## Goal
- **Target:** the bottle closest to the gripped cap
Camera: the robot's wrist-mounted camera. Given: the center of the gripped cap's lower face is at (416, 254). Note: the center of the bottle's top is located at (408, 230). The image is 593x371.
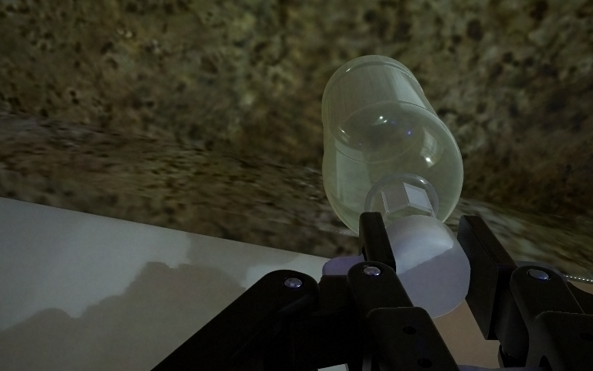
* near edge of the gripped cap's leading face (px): (404, 216)
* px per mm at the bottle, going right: 2.9
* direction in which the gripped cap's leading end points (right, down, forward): [0.05, -0.28, 0.96]
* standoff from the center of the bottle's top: 12.8 mm
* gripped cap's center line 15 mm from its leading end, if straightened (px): (424, 281)
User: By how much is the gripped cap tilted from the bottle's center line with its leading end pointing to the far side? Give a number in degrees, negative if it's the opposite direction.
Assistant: 9.3
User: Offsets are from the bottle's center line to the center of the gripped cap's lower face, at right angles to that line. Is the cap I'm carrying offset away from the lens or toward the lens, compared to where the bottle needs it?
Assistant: It's offset away from the lens.
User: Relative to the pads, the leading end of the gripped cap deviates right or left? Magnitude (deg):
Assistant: right, 1.0°
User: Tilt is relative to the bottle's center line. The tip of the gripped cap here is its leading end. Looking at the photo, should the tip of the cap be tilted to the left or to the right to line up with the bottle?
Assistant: To the right.
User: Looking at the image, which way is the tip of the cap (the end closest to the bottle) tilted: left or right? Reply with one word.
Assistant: left
